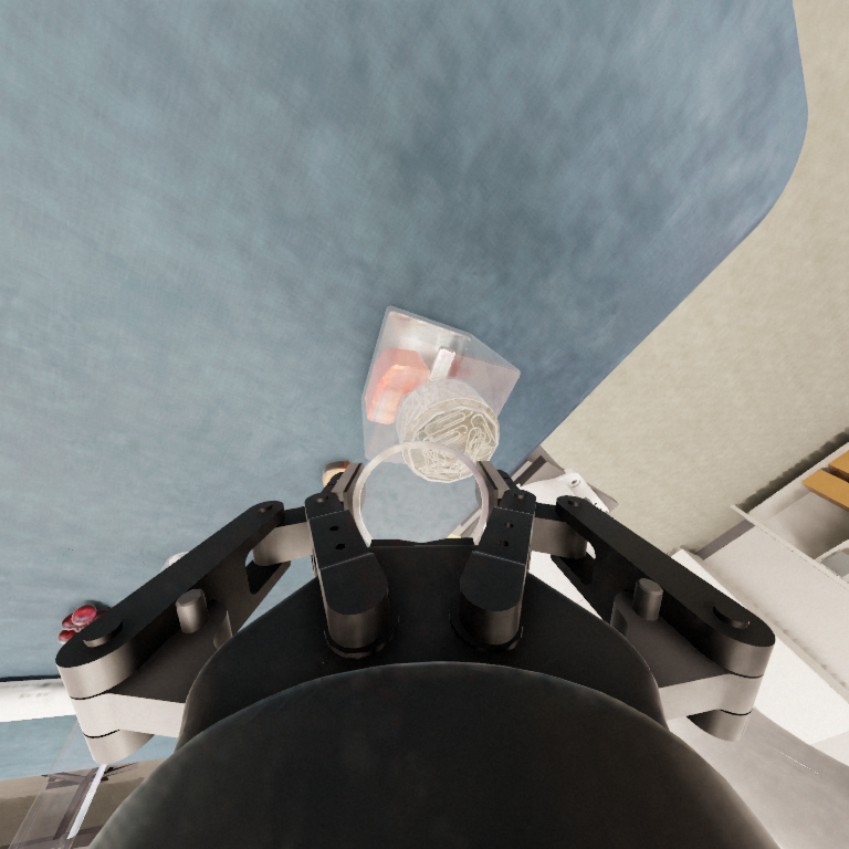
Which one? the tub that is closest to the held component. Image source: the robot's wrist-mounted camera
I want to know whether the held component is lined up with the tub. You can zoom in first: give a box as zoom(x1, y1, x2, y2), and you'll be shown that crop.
zoom(260, 360, 550, 650)
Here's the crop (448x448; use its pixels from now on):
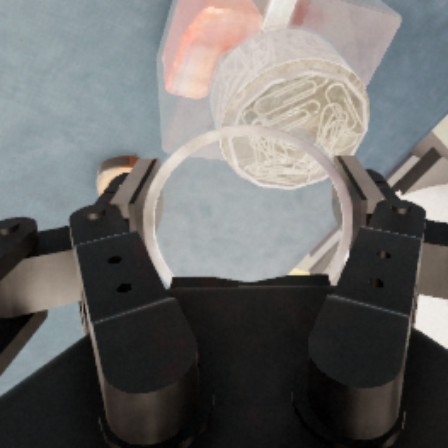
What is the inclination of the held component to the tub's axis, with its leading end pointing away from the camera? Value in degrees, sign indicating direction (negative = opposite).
22.9
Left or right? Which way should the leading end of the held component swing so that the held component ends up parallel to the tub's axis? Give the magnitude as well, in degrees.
4.0 degrees left
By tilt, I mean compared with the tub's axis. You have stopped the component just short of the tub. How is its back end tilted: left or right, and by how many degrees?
Left, 4.0°
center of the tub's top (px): (300, 135)
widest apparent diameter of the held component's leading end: 193 px
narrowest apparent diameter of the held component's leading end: 177 px
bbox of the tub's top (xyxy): [228, 71, 367, 189]
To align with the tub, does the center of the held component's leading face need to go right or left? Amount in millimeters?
26 mm right
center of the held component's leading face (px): (248, 208)
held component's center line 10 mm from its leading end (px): (248, 223)
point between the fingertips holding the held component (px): (247, 185)
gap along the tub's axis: 27 mm
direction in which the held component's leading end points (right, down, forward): [-0.02, -0.22, 0.98]
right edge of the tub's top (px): (368, 108)
